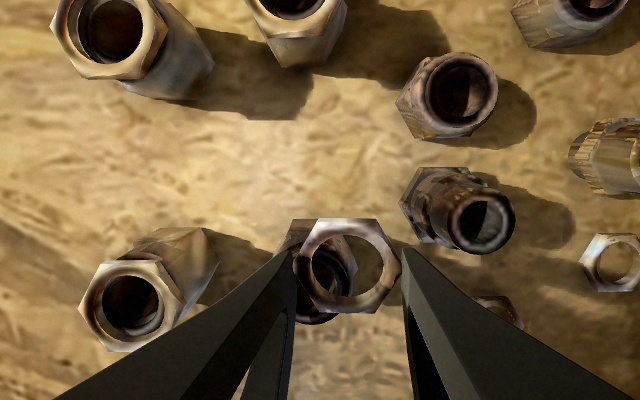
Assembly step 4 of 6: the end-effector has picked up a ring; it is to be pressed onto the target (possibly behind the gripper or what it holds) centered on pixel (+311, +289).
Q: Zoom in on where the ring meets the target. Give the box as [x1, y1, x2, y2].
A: [230, 130, 460, 360]
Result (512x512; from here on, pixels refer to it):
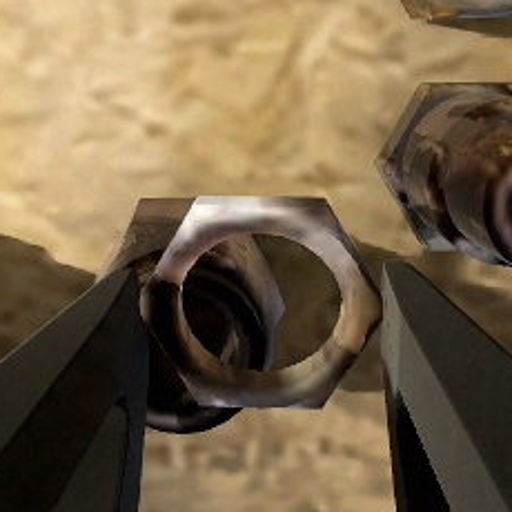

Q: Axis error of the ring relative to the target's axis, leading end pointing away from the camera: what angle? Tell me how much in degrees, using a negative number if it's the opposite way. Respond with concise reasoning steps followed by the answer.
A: Leading end at [261, 298]
10 mm back along its center line: [259, 335]
If it were straight, that would be at [267, 323]
The difference has a component of 11.6 px away from the camera
At about 8.95 px/mm, that's 11.6 / 8.95 = 1.3 mm
Its back end leans asin(1.3 / 10) = 7° that way, so its leading end points towards the camera
So: -7

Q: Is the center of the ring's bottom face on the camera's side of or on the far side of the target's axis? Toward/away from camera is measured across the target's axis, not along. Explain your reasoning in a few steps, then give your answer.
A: Leading end at [261, 298], target at [181, 354]
Gap along the axis ≈ 6.4 mm
Pushed straight on, it lands at [257, 284]
Its miss has a component of 64.0 px towards the camera
Scale that way ≈ 7.69 px/mm
Offset = 64.0 / 7.69 = 8.3 mm
So: Camera's side
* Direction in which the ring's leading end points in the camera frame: [0.08, -0.26, 0.96]
